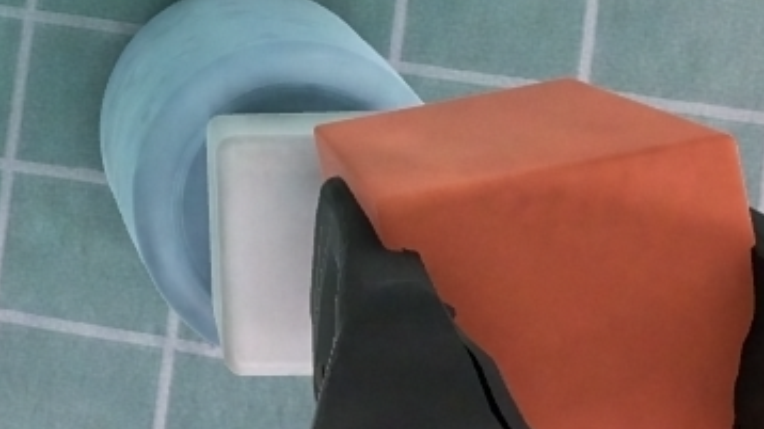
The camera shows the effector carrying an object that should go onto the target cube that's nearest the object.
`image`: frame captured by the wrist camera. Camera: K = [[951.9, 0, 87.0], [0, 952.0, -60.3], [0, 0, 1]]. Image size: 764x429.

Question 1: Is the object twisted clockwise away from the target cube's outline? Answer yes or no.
No
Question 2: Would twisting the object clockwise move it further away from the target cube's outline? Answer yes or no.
No
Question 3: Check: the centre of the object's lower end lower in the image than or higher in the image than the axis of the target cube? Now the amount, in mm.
6.3 mm higher
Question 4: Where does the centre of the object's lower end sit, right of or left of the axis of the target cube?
right
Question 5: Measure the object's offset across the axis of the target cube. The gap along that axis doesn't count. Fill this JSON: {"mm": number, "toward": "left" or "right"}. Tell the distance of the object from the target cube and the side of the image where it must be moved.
{"mm": 15.4, "toward": "left"}
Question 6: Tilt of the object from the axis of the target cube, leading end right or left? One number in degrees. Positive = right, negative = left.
-1
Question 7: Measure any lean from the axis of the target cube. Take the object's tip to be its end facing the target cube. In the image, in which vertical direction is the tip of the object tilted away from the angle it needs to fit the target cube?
Up
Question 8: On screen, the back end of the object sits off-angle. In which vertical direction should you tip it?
Up
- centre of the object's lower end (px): (465, 227)
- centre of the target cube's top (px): (339, 258)
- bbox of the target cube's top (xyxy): [220, 137, 462, 378]
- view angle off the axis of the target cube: 19 degrees
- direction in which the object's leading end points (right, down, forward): [0.05, -0.02, 1.00]
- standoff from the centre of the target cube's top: 6.7 mm
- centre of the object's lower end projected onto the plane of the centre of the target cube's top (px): (449, 215)
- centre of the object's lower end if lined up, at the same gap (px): (349, 272)
